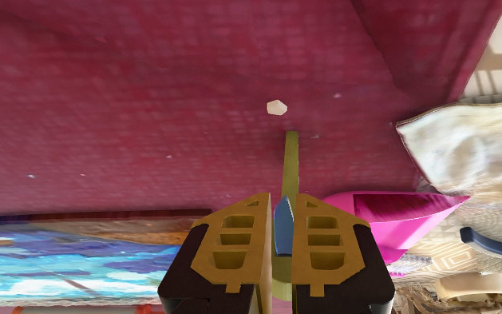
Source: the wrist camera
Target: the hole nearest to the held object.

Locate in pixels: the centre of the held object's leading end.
(285, 251)
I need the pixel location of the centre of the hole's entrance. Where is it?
(289, 247)
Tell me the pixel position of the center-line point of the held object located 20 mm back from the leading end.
(284, 219)
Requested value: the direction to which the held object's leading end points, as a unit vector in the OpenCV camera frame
[0.03, 0.83, 0.55]
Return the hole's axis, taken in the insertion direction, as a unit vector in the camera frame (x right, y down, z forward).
[0.00, 0.52, 0.85]
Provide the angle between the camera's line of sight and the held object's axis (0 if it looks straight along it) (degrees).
42
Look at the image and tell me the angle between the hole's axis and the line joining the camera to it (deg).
17
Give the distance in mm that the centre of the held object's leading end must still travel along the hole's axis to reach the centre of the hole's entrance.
17 mm
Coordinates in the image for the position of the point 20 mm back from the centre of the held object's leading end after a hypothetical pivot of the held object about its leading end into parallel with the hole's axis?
(285, 237)
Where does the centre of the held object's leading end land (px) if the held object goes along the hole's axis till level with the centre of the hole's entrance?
(285, 262)
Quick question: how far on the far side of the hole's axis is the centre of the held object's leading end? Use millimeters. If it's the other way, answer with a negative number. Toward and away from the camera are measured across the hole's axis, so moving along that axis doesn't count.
-7
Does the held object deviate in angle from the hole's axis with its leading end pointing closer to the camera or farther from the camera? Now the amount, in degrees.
25 degrees closer
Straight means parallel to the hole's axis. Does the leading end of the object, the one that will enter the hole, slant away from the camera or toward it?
toward
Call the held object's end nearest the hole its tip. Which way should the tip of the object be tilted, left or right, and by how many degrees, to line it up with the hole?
Left, 2 degrees
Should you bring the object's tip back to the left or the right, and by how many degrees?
The left, 2°
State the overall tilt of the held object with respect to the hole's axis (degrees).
25
